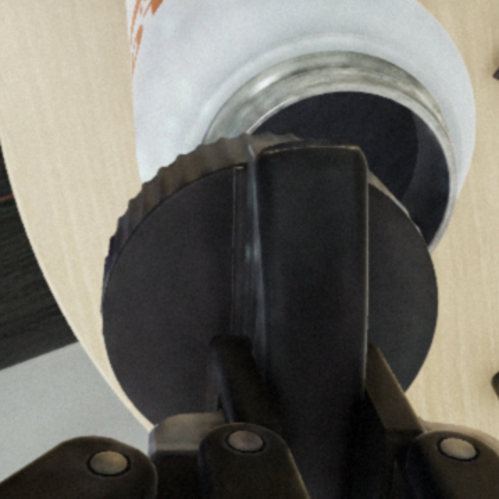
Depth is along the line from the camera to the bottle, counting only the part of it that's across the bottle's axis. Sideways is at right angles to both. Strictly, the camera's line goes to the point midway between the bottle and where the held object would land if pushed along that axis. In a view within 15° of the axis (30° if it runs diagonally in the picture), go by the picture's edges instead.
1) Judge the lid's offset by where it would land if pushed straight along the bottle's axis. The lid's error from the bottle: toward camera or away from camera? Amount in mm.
Away from camera, 2 mm.

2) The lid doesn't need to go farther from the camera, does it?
No, it doesn't.

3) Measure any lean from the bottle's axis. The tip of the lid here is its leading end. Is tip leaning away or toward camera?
away

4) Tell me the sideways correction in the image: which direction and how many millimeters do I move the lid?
Right, 22 mm

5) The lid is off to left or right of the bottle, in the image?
Left

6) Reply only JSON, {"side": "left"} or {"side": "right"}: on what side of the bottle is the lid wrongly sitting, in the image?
{"side": "left"}
